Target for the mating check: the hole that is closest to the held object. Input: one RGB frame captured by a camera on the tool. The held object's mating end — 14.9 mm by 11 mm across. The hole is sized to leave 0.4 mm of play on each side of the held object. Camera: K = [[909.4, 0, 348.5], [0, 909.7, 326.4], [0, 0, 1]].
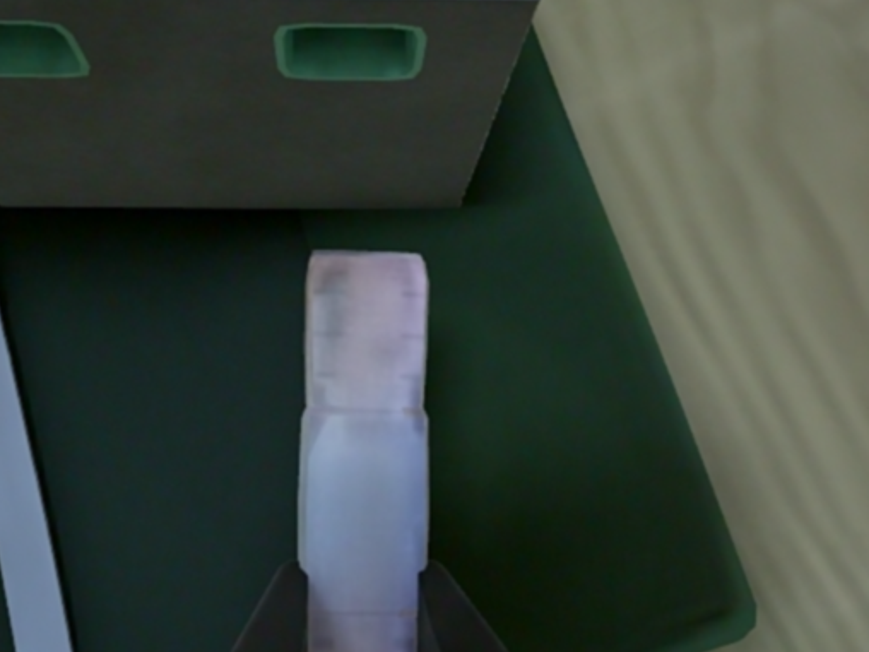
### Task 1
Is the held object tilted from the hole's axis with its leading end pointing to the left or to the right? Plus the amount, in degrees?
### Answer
1° right

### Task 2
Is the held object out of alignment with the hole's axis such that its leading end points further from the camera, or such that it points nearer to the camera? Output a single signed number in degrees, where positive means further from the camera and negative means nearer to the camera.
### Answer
-4

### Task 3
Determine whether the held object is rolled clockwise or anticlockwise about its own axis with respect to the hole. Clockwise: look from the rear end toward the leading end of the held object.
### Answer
Clockwise

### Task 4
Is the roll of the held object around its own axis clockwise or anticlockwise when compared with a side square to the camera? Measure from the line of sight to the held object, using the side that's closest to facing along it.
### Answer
Clockwise

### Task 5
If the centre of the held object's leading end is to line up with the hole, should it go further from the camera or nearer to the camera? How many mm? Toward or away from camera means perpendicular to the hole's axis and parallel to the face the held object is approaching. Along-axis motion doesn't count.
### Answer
9.5 mm nearer

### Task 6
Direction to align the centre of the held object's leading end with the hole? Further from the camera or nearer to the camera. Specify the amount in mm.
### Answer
9.5 mm nearer

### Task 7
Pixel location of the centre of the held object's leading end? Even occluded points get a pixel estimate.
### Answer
[365, 254]

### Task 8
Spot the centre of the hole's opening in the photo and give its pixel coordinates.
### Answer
[349, 53]

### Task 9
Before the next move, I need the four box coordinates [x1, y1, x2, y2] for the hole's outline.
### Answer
[280, 26, 420, 77]

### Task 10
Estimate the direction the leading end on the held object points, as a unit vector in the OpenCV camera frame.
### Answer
[0.02, -0.99, 0.14]

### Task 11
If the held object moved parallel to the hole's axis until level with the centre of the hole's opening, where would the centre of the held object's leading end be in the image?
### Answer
[365, 90]

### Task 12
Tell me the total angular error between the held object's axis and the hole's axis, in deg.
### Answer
4
